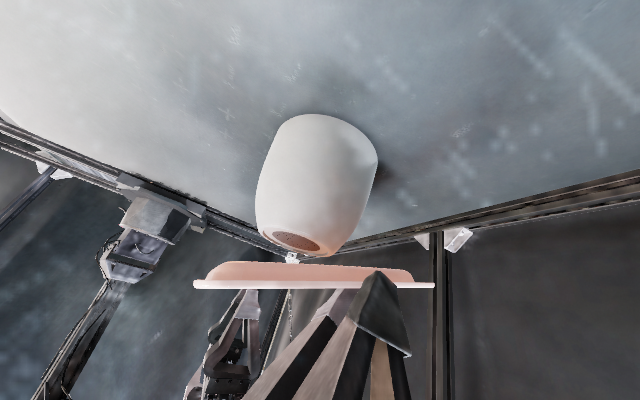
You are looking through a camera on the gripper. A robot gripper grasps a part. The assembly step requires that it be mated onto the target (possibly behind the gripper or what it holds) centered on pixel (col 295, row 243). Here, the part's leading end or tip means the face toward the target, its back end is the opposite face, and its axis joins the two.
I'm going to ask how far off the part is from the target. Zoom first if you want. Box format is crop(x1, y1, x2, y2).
crop(120, 90, 430, 400)
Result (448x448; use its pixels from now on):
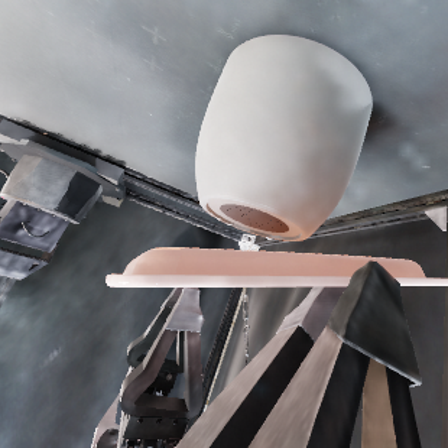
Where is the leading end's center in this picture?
[241, 261]
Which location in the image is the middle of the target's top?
[253, 222]
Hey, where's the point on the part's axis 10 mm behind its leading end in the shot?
[240, 278]
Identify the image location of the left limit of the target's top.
[198, 204]
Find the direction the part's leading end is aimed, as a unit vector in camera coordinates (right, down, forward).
[0.01, -0.93, 0.37]
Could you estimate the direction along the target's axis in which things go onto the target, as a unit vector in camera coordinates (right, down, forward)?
[0.27, -0.85, 0.46]
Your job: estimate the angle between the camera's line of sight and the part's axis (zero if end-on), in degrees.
88
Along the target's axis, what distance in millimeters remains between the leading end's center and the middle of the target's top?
24 mm
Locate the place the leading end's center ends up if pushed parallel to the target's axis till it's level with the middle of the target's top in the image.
[253, 226]
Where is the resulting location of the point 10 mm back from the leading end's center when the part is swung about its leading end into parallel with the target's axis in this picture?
[236, 277]
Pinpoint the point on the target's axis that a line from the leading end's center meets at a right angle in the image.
[240, 259]
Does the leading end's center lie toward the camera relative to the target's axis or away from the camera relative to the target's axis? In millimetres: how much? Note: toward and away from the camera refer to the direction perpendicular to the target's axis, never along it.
Can't tell exactly from this view: probably between 7 mm away and 23 mm away. I'd look again from closer, or from another side.
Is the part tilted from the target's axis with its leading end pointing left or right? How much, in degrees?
16° left
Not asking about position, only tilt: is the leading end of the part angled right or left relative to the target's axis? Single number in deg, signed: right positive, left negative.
-16
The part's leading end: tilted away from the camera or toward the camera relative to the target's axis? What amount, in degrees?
4° toward
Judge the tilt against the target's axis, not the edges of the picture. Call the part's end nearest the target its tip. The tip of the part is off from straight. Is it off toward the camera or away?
toward
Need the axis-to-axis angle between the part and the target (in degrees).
16
